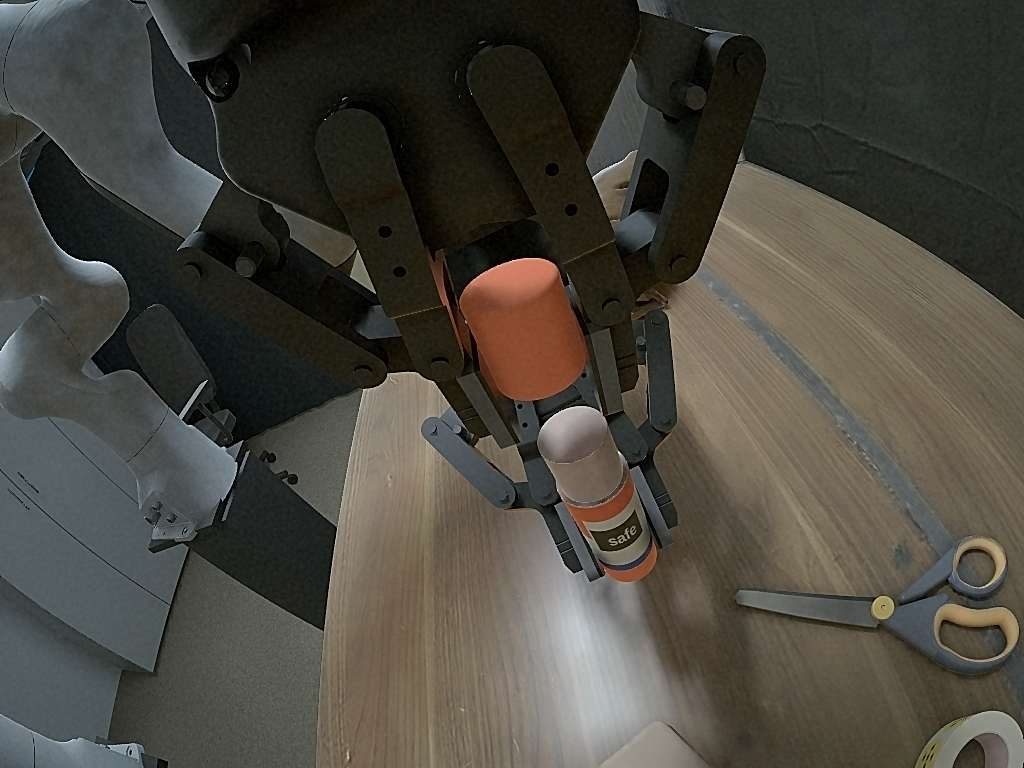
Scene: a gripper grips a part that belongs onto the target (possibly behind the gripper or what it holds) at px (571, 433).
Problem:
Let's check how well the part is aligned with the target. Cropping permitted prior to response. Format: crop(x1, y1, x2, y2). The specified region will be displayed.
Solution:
crop(400, 250, 690, 540)
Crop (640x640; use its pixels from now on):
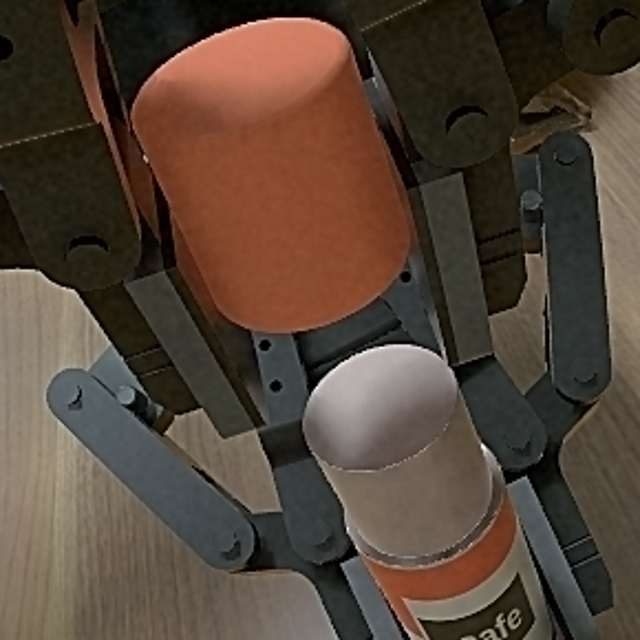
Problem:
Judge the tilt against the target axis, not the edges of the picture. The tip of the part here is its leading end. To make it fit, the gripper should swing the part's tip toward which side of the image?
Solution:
Right
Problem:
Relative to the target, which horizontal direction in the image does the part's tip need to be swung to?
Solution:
Right
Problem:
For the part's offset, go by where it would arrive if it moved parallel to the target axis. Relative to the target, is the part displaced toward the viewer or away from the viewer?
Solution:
Away from the viewer
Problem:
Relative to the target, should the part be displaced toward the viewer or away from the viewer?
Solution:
Toward the viewer
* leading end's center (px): (308, 258)
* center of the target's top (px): (378, 404)
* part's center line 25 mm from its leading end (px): (246, 98)
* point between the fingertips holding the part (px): (334, 321)
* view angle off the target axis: 44°
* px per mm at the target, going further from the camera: 4.9
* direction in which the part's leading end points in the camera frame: [0.32, 0.72, 0.62]
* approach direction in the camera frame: [0.39, 0.70, 0.60]
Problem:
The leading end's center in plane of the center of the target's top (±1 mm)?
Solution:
no
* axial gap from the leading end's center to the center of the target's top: 27.8 mm
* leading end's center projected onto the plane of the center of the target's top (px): (374, 394)
